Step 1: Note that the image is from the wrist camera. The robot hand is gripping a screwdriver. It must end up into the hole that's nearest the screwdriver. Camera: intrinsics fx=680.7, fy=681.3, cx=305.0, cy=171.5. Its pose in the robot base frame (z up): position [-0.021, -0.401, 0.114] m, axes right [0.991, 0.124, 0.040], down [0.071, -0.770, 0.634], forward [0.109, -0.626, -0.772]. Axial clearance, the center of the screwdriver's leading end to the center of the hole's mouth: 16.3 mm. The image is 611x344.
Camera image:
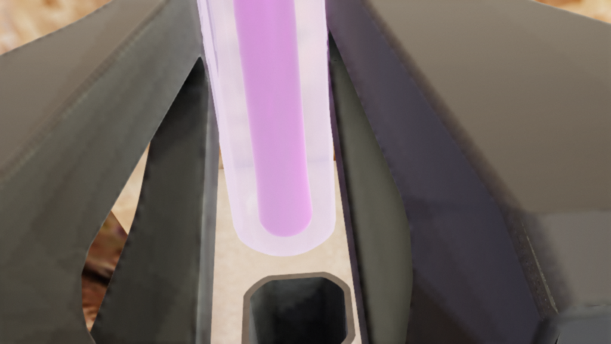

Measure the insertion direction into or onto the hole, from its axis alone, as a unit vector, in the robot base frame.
[0.19, -0.98, 0.00]
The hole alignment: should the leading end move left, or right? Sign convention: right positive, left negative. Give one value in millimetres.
0.1
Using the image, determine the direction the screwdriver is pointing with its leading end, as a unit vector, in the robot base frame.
[0.18, -0.98, 0.01]
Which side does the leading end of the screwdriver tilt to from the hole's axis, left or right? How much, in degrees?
0.5° left
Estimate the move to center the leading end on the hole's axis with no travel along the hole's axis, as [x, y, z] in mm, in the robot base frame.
[0.4, 0.1, 4.9]
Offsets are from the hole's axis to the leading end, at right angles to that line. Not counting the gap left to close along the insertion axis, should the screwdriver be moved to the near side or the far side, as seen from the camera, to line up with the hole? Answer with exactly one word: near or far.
near
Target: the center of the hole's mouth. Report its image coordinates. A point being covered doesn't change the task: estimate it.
(297, 315)
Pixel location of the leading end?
(287, 229)
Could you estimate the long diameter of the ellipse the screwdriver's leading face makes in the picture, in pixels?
89
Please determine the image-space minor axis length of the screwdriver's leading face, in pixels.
61
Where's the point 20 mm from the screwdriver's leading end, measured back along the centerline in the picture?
(276, 131)
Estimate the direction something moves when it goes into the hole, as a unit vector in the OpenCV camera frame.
[0.07, 0.77, 0.63]
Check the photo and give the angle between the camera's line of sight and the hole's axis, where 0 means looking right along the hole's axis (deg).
38.8
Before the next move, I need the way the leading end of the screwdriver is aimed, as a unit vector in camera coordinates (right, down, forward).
[0.06, 0.78, 0.63]
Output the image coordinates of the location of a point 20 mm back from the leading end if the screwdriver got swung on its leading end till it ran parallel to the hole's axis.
(275, 132)
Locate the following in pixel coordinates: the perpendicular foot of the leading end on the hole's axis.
(290, 250)
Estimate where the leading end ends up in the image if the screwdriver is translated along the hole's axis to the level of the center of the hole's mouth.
(294, 293)
